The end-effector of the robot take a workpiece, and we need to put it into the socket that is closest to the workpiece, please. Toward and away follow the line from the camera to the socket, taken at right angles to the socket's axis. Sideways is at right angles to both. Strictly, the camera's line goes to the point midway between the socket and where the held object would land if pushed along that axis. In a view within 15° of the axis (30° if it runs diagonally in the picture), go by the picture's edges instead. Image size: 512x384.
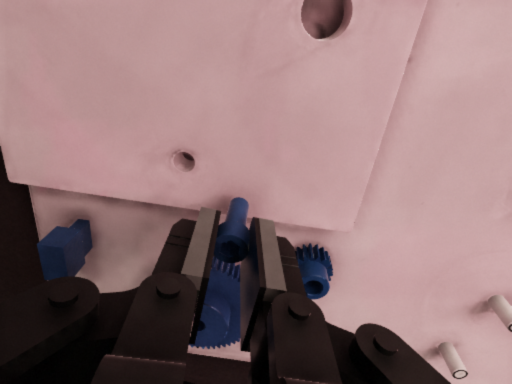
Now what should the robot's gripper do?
Swing the workpiece's rear end 4° nearer to the camera, pivoting on its leading end. Move the workpiece 27 mm to the left and 4 mm nearer to the camera. Then slide it straight in.
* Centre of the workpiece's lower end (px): (239, 205)
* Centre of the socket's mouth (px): (183, 162)
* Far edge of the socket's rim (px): (180, 171)
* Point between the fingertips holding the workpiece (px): (230, 248)
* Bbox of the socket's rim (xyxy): [173, 152, 194, 171]
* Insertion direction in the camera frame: [0.06, -0.45, 0.89]
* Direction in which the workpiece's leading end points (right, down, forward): [0.07, -0.51, 0.86]
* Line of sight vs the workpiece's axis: 34°
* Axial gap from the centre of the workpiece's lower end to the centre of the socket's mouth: 8 mm
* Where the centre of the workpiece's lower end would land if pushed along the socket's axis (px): (241, 195)
